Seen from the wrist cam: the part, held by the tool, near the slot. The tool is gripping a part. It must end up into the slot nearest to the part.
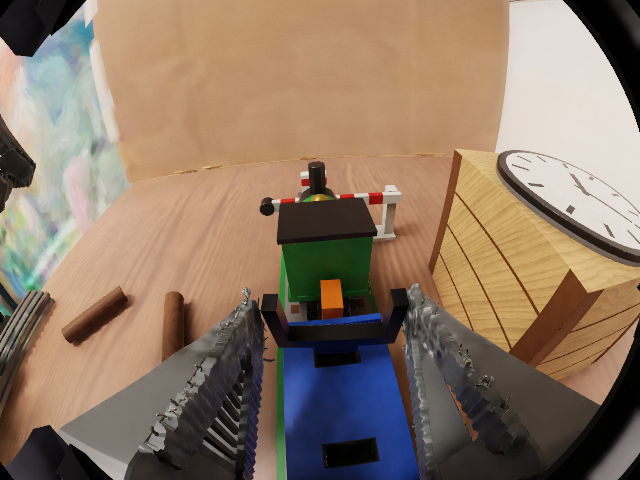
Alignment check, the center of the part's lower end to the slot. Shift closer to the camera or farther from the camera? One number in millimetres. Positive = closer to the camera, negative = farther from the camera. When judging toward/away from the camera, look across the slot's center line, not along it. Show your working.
Lower end at (336, 346), slot at (336, 355)
Gap along the axis ≈ 9.7 mm
Pushed straight in, it lands at (336, 355)
Its miss has a component of 0.1 px closer to the camera
Scale that way ≈ 1.65 px/mm
Offset = 0.1 / 1.65 = 0.1 mm
Final answer: -0.1
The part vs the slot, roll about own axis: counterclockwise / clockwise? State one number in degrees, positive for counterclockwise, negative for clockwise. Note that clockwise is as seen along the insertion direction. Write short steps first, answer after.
Across its lower end, its midline runs from (316, 347) to (356, 346)
Matched to the slot, that would run from (316, 349) to (355, 344)
So it's rolled about 5° clockwise
Final answer: -5
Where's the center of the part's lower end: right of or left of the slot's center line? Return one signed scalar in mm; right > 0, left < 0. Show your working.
Lower end at (336, 346), slot at (336, 355)
Gap along the axis ≈ 9.7 mm
Pushed straight in, it lands at (336, 355)
Its miss has a component of 0.4 px left
Scale that way ≈ 1.92 px/mm
Offset = 0.4 / 1.92 = 0.2 mm
Final answer: -0.2
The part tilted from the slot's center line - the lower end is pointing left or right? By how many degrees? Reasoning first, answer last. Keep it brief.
Lower end at (336, 346)
30 mm back along its center line: (335, 318)
If it were straight, that would be at (336, 310)
The difference has a component of 1.2 px left
At about 2.48 px/mm, that's 1.2 / 2.48 = 0.5 mm
Its top leans asin(0.5 / 30) = 1° that way, so its lower end points right
Final answer: 1 deg right
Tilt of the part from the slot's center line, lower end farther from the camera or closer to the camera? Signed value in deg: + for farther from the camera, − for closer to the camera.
7
